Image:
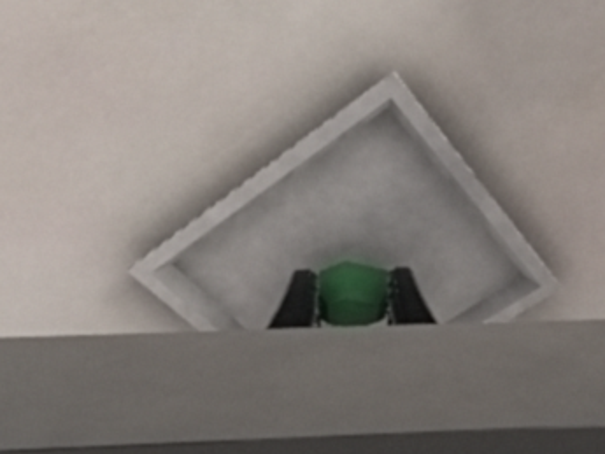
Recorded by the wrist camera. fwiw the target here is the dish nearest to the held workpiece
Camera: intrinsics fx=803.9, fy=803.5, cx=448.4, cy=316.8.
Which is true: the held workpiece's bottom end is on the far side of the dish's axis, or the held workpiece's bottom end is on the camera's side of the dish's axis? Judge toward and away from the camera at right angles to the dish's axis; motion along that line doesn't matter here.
Camera's side
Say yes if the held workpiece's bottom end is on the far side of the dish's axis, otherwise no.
No
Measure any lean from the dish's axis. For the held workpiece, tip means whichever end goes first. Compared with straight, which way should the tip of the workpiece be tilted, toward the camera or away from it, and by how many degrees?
Away from the camera, 5°
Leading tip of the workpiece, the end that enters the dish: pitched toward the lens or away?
Toward the lens
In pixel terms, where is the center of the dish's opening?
[352, 280]
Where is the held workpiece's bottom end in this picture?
[352, 280]
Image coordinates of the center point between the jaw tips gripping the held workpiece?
[353, 298]
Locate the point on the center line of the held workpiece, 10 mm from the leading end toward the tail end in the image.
[352, 306]
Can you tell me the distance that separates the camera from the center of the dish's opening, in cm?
21.0 cm
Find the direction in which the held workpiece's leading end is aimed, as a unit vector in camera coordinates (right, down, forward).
[-0.09, -0.67, 0.74]
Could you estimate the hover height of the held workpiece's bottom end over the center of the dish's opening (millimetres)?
4.6
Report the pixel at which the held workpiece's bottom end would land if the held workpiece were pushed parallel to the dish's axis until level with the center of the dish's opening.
[352, 270]
